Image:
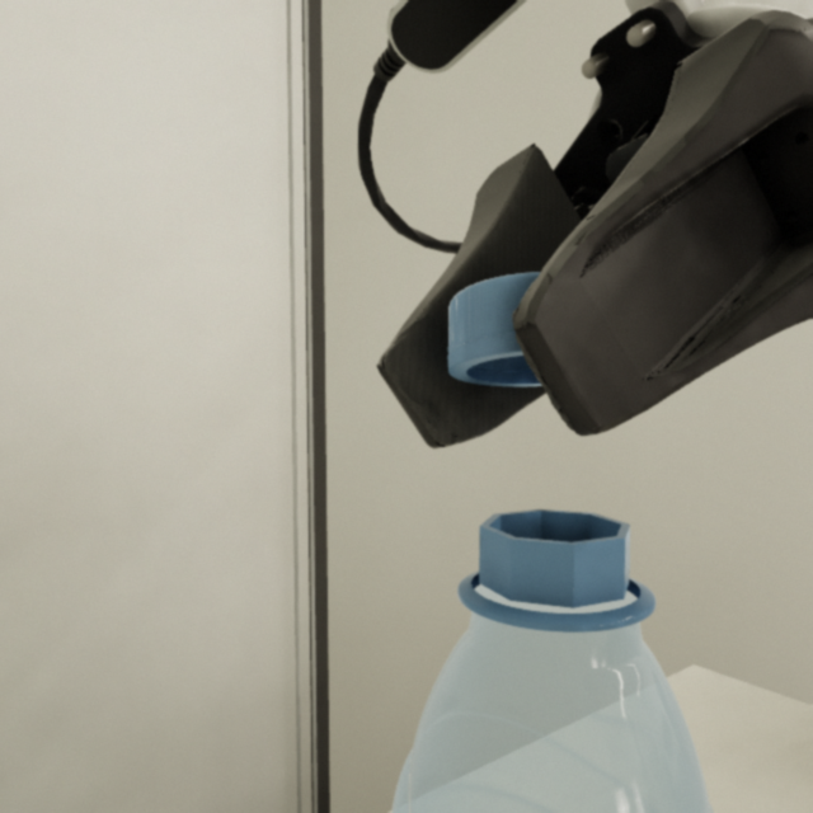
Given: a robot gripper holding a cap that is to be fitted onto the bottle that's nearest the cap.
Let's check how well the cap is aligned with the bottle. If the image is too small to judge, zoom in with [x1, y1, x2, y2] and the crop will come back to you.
[380, 280, 710, 610]
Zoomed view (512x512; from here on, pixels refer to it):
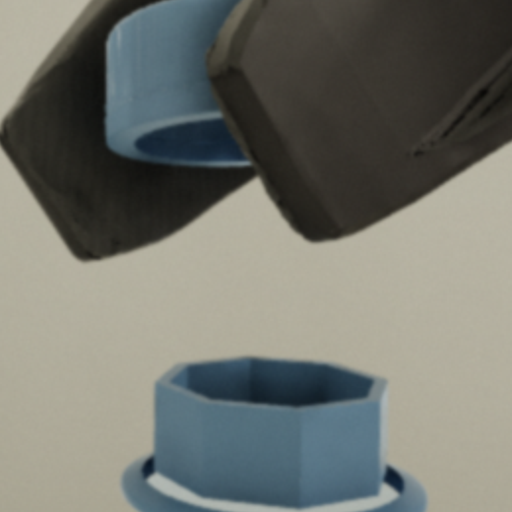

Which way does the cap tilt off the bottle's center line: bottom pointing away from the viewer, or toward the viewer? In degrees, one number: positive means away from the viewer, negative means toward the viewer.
-13.6

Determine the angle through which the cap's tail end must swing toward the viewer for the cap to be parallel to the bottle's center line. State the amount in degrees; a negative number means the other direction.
13.6

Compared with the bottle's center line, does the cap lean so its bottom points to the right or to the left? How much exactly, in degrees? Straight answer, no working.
3.1 degrees right

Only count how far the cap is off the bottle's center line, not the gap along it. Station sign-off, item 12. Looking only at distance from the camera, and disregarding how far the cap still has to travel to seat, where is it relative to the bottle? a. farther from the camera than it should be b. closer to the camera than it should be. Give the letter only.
a

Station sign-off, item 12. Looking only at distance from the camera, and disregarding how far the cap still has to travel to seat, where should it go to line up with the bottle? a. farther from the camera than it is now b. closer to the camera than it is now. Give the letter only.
b

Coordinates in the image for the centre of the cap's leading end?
(244, 140)

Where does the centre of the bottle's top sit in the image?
(271, 381)

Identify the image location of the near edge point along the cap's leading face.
(241, 109)

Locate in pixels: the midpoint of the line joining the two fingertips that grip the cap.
(162, 183)

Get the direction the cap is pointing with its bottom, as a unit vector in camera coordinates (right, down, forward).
[0.01, 0.99, -0.16]

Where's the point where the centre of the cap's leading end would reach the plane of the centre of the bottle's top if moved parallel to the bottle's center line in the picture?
(242, 365)

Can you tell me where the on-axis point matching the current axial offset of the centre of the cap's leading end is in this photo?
(274, 143)
